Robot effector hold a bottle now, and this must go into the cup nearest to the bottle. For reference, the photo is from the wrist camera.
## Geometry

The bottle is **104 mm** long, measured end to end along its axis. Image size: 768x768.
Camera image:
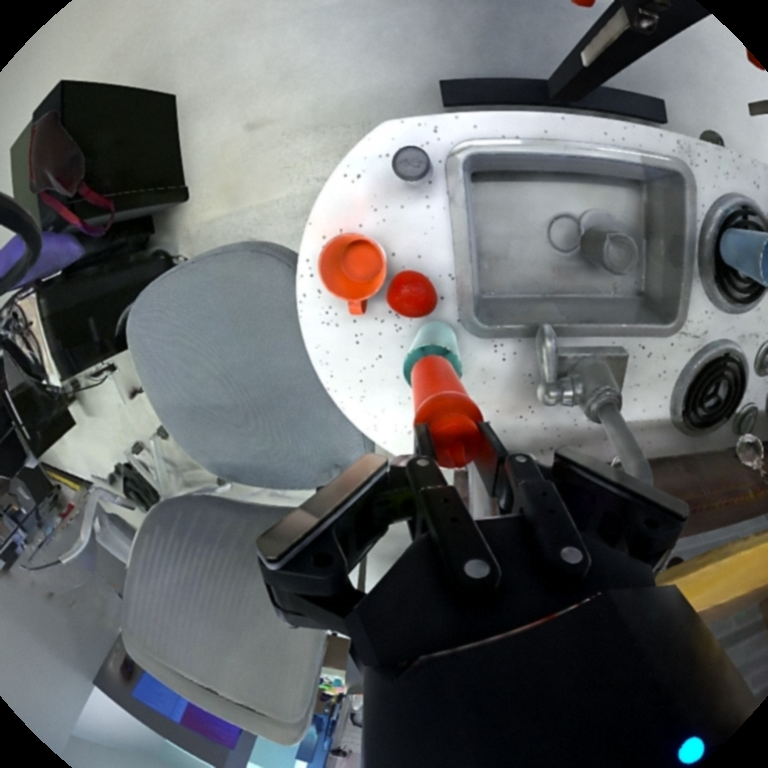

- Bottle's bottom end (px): (432, 375)
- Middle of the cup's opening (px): (432, 371)
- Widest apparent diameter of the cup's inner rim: 57 px
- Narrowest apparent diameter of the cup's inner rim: 50 px
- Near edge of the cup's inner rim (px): (435, 345)
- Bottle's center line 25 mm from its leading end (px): (437, 390)
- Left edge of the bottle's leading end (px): (410, 373)
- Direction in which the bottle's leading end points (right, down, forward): [0.01, -0.41, 0.91]
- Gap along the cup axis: 28 mm
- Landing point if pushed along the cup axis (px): (434, 358)
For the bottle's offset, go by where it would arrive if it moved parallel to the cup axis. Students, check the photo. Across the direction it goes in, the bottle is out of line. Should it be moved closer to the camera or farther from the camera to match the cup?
Farther
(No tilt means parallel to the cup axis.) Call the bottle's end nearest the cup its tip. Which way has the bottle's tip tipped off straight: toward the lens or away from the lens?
Away from the lens, by 7°.
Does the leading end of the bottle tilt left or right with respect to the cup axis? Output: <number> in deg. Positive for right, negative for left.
-10
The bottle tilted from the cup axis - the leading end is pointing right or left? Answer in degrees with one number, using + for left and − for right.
10
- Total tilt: 12°
